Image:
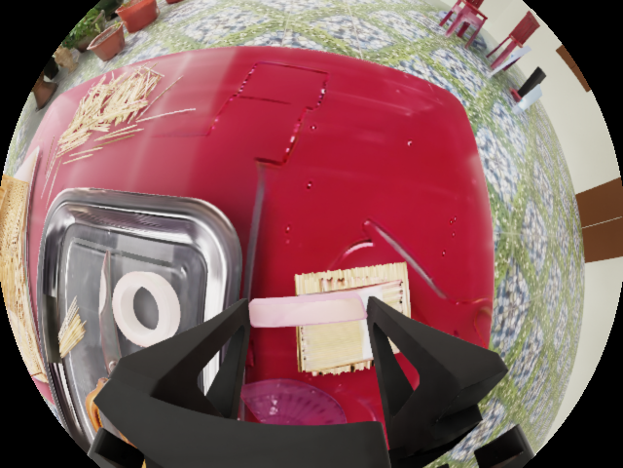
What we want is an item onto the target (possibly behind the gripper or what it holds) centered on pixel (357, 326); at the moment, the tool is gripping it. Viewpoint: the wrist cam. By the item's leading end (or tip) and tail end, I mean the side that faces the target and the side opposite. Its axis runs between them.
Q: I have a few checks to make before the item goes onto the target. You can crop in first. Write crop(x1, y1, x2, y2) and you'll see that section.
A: crop(190, 138, 520, 468)
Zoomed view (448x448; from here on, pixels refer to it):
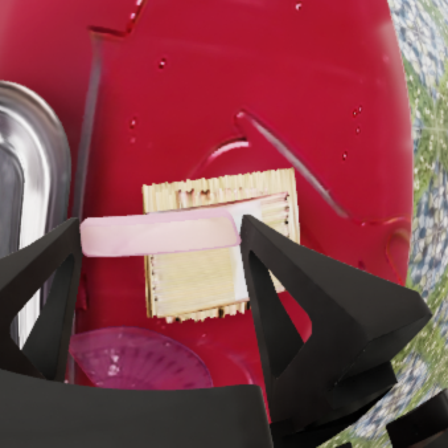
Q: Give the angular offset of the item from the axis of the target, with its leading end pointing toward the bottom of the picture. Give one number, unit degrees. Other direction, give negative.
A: -10
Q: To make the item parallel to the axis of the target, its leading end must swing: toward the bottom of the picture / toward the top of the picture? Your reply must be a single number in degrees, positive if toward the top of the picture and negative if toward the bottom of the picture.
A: -10
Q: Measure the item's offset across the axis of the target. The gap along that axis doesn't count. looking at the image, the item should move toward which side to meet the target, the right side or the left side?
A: the right side
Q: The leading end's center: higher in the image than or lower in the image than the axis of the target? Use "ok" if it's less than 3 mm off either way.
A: Higher
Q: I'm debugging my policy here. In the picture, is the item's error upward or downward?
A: Upward
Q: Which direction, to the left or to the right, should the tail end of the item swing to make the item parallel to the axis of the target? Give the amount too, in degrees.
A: 9 degrees right
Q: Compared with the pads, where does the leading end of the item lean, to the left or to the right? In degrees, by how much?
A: 1 degree right
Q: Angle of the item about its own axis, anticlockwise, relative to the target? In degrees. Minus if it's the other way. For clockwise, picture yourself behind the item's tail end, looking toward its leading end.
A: 1
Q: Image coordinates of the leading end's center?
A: (159, 230)
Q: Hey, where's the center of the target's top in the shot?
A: (227, 256)
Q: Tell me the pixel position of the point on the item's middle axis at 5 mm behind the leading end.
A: (159, 234)
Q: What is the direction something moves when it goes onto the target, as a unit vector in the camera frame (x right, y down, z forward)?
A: [-0.15, 0.18, 0.97]
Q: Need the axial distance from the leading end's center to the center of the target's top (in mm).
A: 7.9
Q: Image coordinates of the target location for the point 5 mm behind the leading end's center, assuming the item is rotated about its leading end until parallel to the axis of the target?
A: (161, 232)
